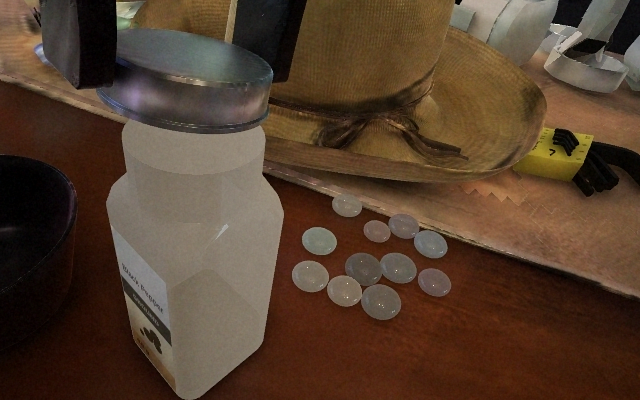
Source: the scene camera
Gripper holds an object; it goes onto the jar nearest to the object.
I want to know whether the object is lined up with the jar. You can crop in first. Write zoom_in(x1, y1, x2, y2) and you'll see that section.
zoom_in(80, 0, 360, 280)
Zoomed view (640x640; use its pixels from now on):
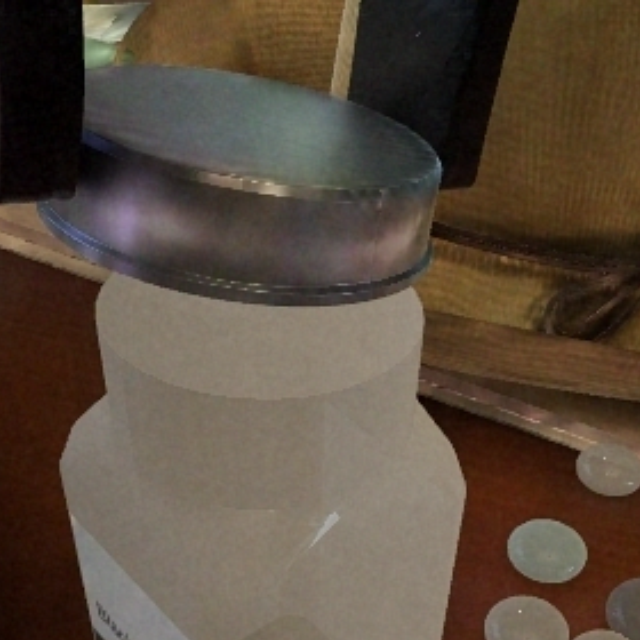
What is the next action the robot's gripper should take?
Tilt the object's upper end 7 deg left and 6 deg towards the camera, pivoting on its bottom. Move the object 1.9 mm right and 4.3 mm towards the camera. Then guide it straight on.
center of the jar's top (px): (267, 304)
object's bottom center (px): (246, 223)
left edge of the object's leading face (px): (34, 195)
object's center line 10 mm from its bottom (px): (253, 138)
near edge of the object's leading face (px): (251, 306)
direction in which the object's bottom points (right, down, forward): [-0.24, 0.83, 0.51]
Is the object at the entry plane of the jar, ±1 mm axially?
no
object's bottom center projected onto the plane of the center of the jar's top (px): (249, 286)
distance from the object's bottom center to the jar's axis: 4.7 mm
